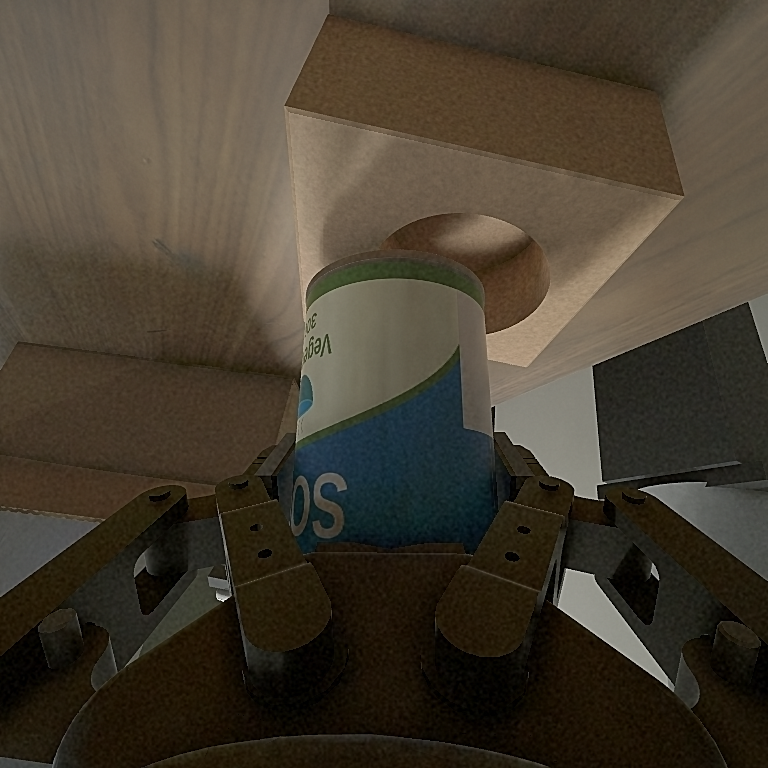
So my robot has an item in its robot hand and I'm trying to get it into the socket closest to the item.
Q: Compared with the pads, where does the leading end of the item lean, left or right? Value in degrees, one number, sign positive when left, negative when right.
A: 0

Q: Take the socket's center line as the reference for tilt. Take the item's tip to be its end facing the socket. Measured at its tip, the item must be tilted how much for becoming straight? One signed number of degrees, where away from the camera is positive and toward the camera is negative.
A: +9°

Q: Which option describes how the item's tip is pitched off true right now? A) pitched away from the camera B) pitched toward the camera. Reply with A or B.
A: B

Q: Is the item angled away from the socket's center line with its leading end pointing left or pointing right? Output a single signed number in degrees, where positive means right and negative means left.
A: -8

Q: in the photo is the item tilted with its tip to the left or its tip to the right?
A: left
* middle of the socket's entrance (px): x=456, y=286
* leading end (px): x=394, y=303
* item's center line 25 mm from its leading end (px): x=394, y=365
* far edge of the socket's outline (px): x=444, y=335
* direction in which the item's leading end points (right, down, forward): [0.01, -0.95, 0.31]
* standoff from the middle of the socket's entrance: 11 mm
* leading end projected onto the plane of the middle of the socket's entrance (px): x=399, y=280
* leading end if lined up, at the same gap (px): x=454, y=310
